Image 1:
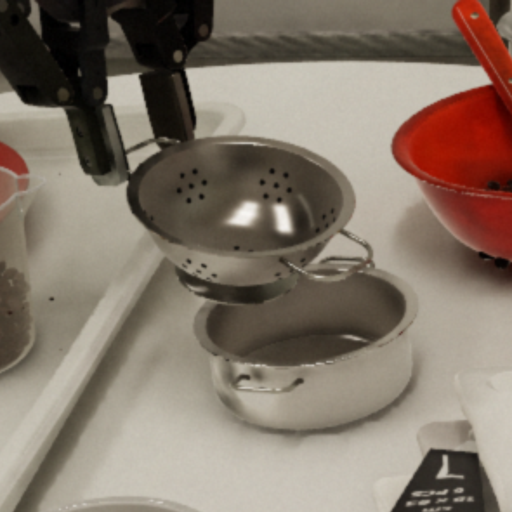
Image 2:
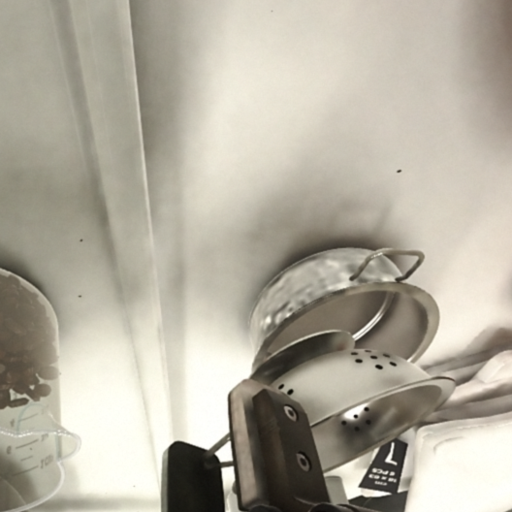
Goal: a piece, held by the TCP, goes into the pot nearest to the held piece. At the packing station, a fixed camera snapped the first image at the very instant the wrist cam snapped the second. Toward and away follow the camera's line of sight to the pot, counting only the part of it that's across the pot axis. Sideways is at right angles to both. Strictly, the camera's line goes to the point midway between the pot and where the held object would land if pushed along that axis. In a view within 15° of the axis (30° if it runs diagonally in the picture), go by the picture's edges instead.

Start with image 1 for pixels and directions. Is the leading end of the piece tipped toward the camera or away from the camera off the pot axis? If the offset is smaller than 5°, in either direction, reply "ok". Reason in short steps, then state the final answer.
Leading end at (237, 269)
30 mm back along its center line: (240, 213)
If it were straight, that would be at (228, 208)
The difference has a component of 4.5 px toward the camera
At about 0.88 px/mm, that's 4.5 / 0.88 = 5.1 mm
Its back end leans asin(5.1 / 30) = 10° that way, so its leading end points away from the camera
So: Away
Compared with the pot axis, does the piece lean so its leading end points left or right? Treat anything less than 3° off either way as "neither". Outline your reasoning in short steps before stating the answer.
Leading end at (237, 269)
30 mm back along its center line: (240, 213)
If it were straight, that would be at (228, 208)
The difference has a component of 11.1 px right
At about 2.26 px/mm, that's 11.1 / 2.26 = 4.9 mm
Its back end leans asin(4.9 / 30) = 9° that way, so its leading end points left
So: Left
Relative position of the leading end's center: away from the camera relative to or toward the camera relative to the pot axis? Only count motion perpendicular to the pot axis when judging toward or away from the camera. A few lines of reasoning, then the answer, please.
Image 1: leading end at (237, 269), pot at (305, 311)
Image 2: leading end at (298, 368), pot at (343, 356)
Let g be the gap along the axis, d the offset away from image 1's camera, and s the offset to the right in image 1
s ≈ -27.6 mm
In image 1 it looks 22.8 mm out along the axis: 0.9 g + 0.45 d + 0.01 s = 22.8
In image 2 it looks -3.3 mm out along the axis: 0.84 g - 0.52 d + 0.14 s = -3.3
Solving: g = 14.5 mm, d = 22.3 mm
So: Away
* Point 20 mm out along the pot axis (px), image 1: (300, 271)
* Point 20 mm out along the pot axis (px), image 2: (358, 386)
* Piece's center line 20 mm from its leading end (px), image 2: (319, 404)
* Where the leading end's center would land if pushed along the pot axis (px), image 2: (290, 345)
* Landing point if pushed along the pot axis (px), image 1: (241, 298)
